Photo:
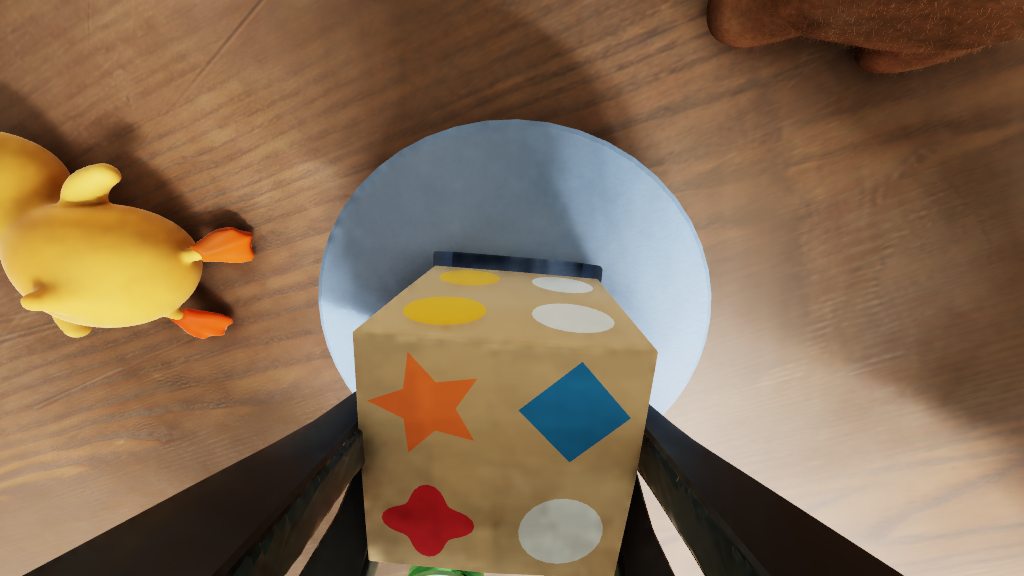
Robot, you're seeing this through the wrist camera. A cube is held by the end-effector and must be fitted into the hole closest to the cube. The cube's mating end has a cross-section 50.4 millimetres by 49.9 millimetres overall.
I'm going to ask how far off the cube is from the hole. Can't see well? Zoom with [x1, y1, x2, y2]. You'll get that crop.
[310, 106, 780, 576]
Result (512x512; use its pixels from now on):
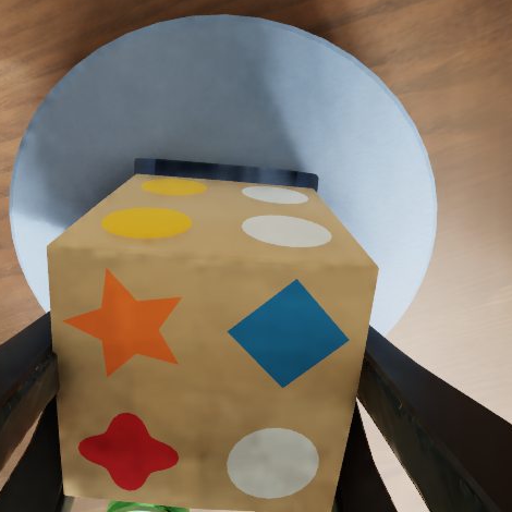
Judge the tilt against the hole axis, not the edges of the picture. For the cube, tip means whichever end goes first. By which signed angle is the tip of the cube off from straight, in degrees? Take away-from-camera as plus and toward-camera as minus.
+6°
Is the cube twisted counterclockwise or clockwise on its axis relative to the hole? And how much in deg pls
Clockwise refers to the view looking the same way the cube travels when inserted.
1° counterclockwise
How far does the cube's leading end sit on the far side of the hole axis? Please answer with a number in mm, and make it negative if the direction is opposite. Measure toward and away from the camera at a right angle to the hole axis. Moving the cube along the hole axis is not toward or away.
3
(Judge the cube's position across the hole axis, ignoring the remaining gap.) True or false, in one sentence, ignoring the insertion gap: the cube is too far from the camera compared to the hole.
True, it is too far from the camera.
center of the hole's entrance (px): (218, 247)
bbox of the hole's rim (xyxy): [132, 154, 321, 326]
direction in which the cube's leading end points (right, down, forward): [0.03, -0.28, 0.96]
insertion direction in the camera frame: [0.04, -0.37, 0.93]
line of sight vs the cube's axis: 26°
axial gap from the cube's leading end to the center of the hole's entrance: 2 mm
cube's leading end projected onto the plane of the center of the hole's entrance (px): (217, 257)
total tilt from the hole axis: 6°
